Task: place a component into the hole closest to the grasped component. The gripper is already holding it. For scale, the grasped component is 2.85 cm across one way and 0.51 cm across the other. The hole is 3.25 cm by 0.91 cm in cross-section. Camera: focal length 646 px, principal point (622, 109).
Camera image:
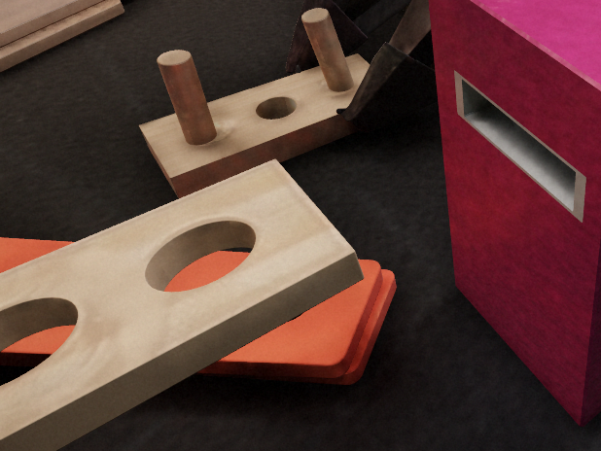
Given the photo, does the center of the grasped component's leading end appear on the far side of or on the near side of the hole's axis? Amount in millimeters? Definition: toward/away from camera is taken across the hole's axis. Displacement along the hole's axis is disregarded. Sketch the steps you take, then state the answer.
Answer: Leading end at (317, 213), hole at (514, 141)
Gap along the axis ≈ 33.9 mm
Pushed straight in, it lands at (510, 123)
Its miss has a component of 4.7 px to the near side
Scale that way ≈ 2.62 px/mm
Offset = 4.7 / 2.62 = 1.8 mm
=> 1.8 mm to the near side
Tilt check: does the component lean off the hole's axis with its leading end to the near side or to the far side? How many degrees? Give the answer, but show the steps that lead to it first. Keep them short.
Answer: Leading end at (317, 213)
30 mm back along its center line: (63, 335)
If it were straight, that would be at (60, 332)
The difference has a component of 1.5 px to the far side
At about 1.29 px/mm, that's 1.5 / 1.29 = 1.2 mm
Its tail end leans asin(1.2 / 30) = 2° that way, so its leading end points to the near side
=> 2° to the near side
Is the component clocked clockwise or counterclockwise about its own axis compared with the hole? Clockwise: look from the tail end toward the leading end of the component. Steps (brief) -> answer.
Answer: Across its leading end, its midline runs from (312, 199) to (322, 226)
Matched to the hole, that would run from (313, 201) to (321, 225)
So it's rolled about 8° counterclockwise
=> counterclockwise
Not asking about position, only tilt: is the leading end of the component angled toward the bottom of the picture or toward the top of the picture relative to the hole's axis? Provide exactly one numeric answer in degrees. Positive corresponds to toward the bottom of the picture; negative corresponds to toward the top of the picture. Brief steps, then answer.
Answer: Leading end at (317, 213)
30 mm back along its center line: (63, 335)
If it were straight, that would be at (60, 332)
The difference has a component of 3.9 px toward the bottom of the picture
At about 8.59 px/mm, that's 3.9 / 8.59 = 0.5 mm
Its tail end leans asin(0.5 / 30) = 1° that way, so its leading end points toward the top of the picture
=> -1
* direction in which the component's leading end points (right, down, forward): [0.73, -0.39, 0.56]
